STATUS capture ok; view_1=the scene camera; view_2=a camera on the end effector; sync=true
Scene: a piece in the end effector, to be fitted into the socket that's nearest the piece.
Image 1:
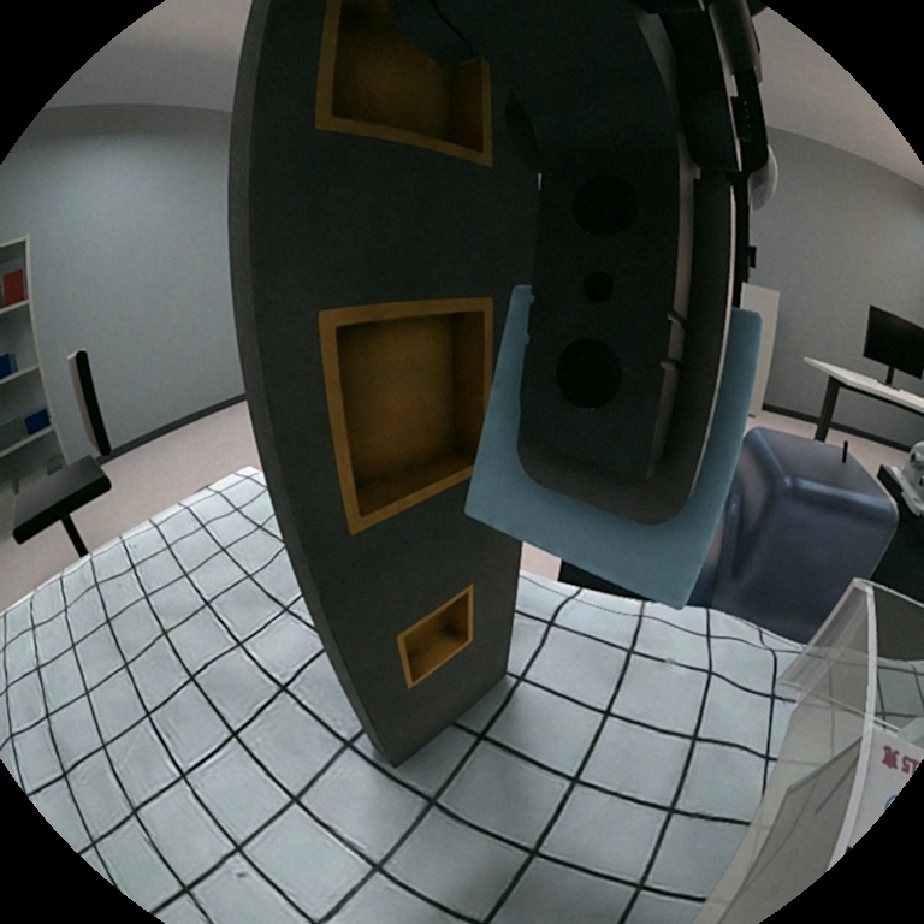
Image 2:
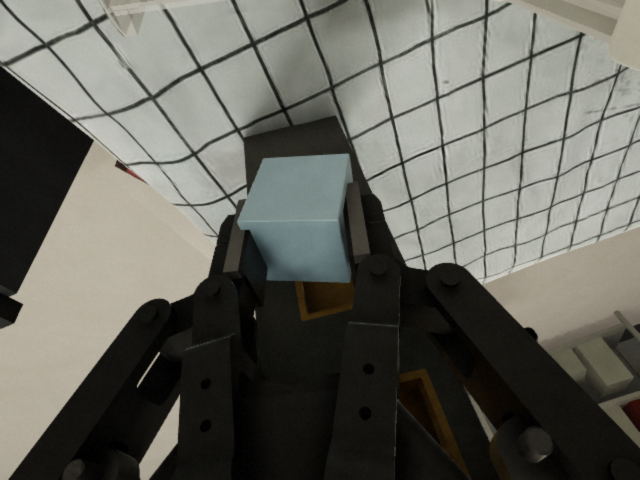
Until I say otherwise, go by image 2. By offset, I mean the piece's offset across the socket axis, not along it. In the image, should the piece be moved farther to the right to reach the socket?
Yes
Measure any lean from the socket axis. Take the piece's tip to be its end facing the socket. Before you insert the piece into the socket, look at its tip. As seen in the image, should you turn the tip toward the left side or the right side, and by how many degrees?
The left side, 2 degrees
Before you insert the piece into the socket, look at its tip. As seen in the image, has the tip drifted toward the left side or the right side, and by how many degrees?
The right side, 2 degrees
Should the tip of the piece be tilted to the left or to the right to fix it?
The tip should be tilted to the left.
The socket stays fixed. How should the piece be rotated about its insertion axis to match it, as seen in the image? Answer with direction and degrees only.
counterclockwise 20 degrees
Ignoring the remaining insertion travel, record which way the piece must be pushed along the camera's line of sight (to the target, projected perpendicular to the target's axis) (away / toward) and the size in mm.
Away, 2.7 mm
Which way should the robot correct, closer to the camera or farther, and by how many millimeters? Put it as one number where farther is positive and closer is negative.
+2.7 mm
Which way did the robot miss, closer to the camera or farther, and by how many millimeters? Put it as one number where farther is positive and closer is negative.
-2.7 mm
